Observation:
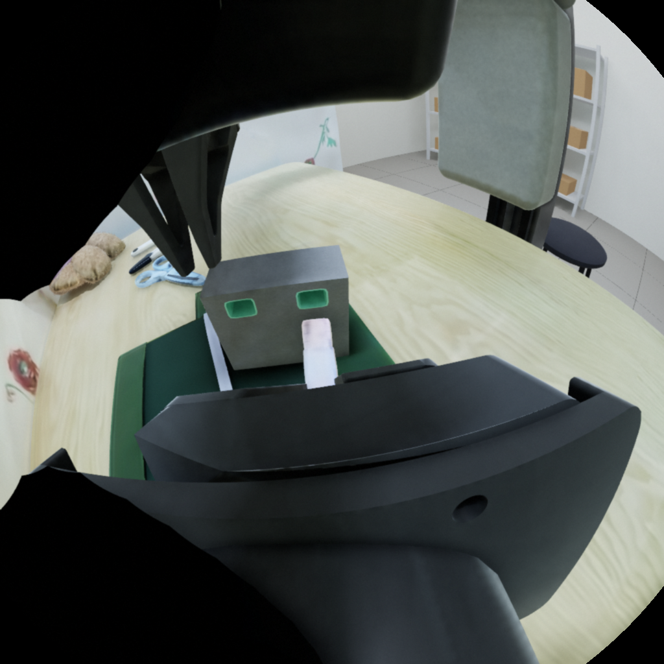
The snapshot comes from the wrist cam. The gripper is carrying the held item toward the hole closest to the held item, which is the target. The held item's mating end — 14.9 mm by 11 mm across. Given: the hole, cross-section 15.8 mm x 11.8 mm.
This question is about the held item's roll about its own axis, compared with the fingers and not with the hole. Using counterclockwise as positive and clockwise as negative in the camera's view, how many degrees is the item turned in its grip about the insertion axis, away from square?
-6°

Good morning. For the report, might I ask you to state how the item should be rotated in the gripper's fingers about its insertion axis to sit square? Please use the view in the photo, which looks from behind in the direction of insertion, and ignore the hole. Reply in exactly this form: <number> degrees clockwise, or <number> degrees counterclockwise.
6 degrees counterclockwise

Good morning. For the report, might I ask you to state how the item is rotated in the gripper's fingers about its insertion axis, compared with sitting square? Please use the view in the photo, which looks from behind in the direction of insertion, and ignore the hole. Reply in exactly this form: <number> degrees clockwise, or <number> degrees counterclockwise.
6 degrees clockwise

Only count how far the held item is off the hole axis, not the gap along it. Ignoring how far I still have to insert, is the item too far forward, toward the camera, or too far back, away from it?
It's too far back.

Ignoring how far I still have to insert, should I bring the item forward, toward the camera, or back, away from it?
I should bring it forward.

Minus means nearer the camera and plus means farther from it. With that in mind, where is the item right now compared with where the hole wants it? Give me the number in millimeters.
+4.3 mm

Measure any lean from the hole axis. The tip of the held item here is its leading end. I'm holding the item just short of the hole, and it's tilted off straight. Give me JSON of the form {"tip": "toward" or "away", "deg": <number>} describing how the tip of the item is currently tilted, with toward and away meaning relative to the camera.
{"tip": "toward", "deg": 4}

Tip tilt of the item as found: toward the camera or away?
As found, the tip is tilted 4° toward the camera.

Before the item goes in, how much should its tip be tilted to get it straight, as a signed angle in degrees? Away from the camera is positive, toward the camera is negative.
+4°
